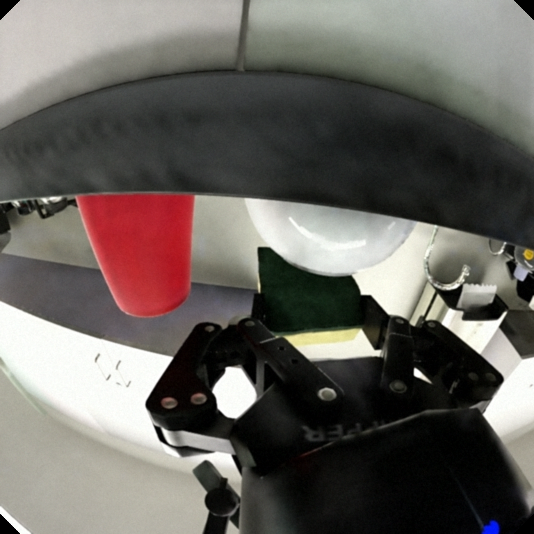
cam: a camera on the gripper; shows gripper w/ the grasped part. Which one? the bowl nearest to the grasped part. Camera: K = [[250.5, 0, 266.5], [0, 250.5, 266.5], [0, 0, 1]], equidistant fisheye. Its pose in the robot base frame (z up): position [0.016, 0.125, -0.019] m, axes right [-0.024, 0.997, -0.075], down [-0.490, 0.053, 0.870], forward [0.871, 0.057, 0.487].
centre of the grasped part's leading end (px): [309, 280]
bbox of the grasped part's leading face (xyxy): [257, 245, 372, 331]
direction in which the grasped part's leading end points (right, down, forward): [0.04, -0.70, -0.71]
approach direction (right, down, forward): [0.07, -0.87, -0.49]
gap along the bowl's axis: 18.7 mm
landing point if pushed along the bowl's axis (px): [314, 257]
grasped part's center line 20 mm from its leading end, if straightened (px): [305, 303]
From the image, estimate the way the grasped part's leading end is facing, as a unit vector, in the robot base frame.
[-0.28, -0.03, -0.96]
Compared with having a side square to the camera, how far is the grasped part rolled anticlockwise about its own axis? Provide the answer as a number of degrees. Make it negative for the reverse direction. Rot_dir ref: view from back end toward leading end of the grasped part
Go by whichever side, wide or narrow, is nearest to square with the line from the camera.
-21
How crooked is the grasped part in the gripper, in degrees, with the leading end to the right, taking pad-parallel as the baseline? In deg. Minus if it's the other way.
1
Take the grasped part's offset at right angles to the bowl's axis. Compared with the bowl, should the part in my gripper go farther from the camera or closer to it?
It should go farther from the camera.
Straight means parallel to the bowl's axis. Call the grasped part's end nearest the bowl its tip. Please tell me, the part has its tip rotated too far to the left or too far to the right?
Too far to the right.
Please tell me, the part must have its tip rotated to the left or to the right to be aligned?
To the left.
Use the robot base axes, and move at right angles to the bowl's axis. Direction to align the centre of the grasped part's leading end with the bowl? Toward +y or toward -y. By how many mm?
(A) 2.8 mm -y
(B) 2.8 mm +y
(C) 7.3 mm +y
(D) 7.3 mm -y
C
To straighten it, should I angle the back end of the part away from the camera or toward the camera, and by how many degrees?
Toward the camera, 16 degrees
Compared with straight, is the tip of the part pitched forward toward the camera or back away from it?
The tip is pitched forward toward the camera.
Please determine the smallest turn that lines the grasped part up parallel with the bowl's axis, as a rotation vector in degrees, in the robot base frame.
[2, -16, 0]
